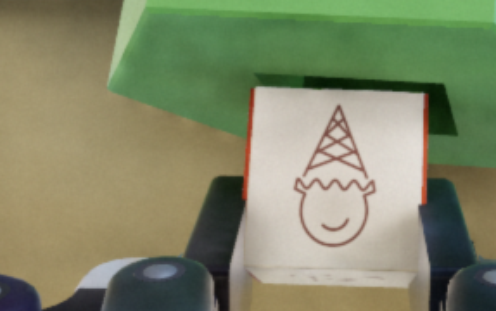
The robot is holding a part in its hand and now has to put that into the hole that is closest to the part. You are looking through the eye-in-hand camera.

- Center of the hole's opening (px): (363, 106)
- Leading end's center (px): (342, 112)
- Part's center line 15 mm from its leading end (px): (338, 200)
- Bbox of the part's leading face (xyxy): [250, 85, 428, 134]
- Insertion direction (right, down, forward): [0.10, -0.95, 0.29]
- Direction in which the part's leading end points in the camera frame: [0.03, -0.96, 0.28]
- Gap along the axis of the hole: 1.4 mm
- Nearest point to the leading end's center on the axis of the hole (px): (362, 114)
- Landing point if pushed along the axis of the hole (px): (343, 104)
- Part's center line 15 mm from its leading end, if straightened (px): (331, 199)
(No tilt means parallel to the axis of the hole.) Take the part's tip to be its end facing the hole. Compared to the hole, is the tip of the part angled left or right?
Left.
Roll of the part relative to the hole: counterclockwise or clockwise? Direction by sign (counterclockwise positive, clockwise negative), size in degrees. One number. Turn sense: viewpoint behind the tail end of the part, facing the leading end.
-9.0
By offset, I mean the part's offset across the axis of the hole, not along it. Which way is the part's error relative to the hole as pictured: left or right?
Left
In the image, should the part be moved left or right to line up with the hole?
Right
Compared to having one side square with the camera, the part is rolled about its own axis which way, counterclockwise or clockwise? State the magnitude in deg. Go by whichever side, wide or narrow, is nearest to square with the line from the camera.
2.2° counterclockwise
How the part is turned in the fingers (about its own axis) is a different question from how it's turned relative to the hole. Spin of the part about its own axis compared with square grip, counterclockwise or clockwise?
Counterclockwise
